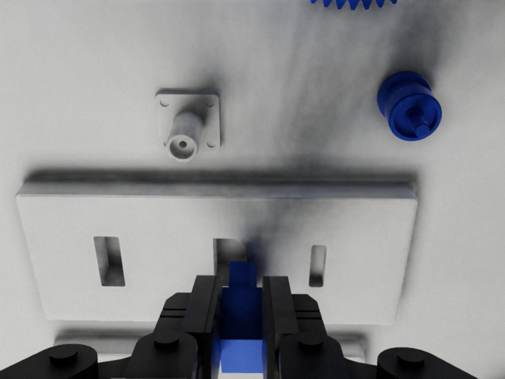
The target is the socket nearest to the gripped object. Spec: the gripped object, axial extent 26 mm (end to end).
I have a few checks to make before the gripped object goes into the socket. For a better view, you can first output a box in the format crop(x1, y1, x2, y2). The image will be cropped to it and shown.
crop(130, 189, 320, 379)
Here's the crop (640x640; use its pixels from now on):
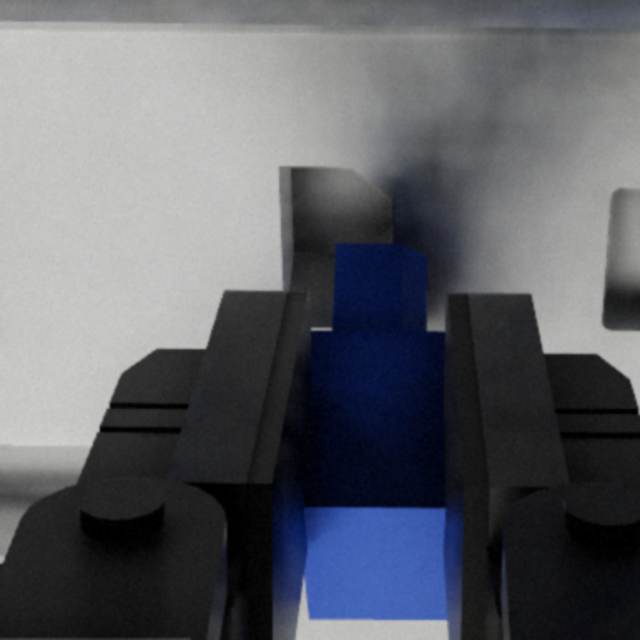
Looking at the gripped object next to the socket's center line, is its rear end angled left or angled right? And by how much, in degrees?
1° right
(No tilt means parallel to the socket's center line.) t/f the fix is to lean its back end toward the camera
true
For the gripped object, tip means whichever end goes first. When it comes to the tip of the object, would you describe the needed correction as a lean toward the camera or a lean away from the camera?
Away
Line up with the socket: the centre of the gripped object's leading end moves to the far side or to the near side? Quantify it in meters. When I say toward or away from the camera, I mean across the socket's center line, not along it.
0.0025 m to the near side
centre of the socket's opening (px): [337, 250]
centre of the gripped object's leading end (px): [383, 294]
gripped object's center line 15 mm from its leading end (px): [379, 442]
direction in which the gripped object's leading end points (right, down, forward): [0.01, -0.75, 0.66]
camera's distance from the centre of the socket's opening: 17.8 cm
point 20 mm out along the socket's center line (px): [325, 402]
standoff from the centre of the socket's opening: 0.0029 m
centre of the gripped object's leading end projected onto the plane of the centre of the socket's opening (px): [383, 274]
